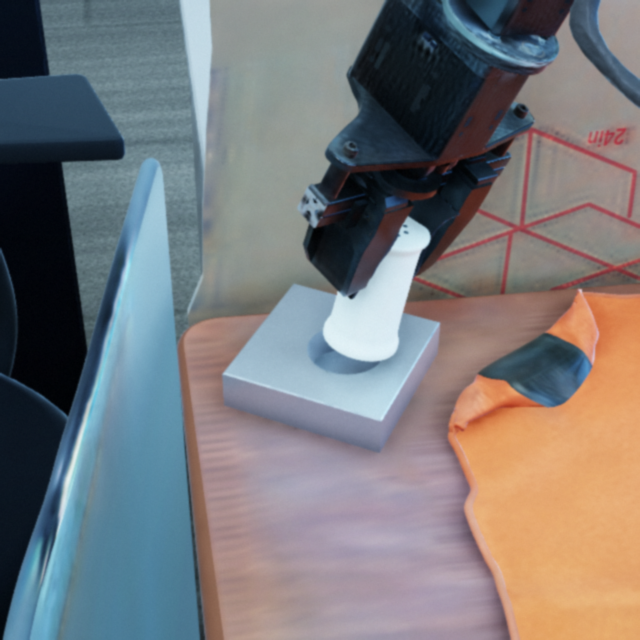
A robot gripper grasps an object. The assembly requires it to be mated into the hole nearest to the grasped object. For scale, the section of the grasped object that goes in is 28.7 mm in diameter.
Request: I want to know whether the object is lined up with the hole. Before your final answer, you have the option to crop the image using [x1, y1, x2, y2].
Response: [270, 220, 480, 430]
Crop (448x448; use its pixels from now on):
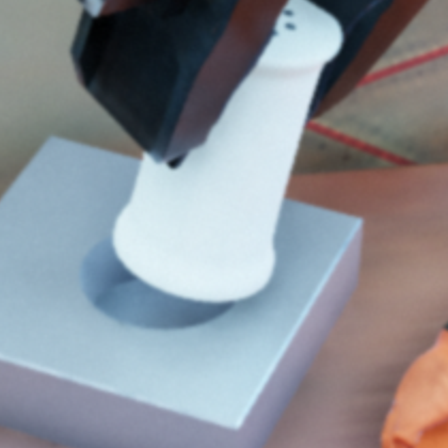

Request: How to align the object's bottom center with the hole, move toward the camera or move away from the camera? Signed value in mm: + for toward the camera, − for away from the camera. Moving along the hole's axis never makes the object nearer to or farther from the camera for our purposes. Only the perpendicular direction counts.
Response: -4

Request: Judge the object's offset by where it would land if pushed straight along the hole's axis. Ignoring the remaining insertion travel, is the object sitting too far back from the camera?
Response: No.

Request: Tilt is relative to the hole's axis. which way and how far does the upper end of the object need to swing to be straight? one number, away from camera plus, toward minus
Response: -5°

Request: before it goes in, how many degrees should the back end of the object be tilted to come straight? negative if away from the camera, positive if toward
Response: +5°

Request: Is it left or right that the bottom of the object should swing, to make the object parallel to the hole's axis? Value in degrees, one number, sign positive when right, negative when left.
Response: +11

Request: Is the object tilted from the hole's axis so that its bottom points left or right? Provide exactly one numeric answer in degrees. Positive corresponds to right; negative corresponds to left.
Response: -11

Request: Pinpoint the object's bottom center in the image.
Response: x=191, y=256

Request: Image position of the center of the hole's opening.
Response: x=162, y=276

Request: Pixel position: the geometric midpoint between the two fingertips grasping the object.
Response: x=197, y=101

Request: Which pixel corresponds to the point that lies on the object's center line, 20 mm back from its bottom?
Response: x=217, y=161

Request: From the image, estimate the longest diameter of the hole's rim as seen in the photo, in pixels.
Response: 166

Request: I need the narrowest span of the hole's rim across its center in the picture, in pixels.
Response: 104

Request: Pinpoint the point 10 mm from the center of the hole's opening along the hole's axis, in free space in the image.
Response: x=163, y=232

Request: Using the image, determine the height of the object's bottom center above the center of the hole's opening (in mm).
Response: 8

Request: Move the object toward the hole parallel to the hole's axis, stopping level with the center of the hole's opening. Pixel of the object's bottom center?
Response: x=190, y=289
